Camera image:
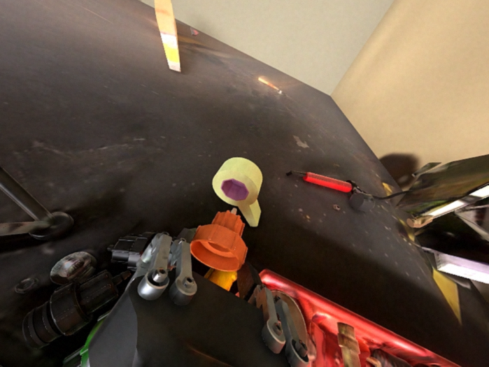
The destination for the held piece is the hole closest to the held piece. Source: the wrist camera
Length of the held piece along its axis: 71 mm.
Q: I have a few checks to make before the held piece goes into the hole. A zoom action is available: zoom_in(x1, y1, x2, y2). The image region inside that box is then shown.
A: zoom_in(190, 160, 320, 290)
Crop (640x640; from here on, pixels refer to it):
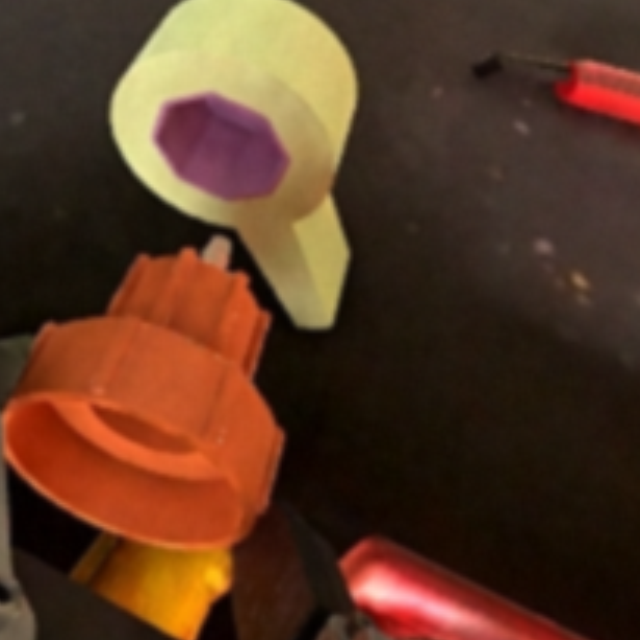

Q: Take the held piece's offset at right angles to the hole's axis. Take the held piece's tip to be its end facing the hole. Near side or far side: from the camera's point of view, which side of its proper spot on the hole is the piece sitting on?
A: Far side

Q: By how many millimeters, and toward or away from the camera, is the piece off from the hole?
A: 4.5 mm away from the camera.

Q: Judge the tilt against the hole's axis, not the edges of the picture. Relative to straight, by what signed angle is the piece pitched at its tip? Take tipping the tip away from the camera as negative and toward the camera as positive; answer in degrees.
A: -4°

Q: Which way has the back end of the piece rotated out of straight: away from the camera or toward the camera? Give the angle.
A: Toward the camera, 4°

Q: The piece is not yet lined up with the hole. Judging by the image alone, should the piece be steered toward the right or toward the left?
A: Toward the left
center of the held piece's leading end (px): [221, 243]
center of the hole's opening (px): [219, 149]
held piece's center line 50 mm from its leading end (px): [157, 392]
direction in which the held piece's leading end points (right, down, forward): [0.26, -0.57, 0.78]
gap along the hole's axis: 29.3 mm
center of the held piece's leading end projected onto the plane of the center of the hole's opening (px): [250, 174]
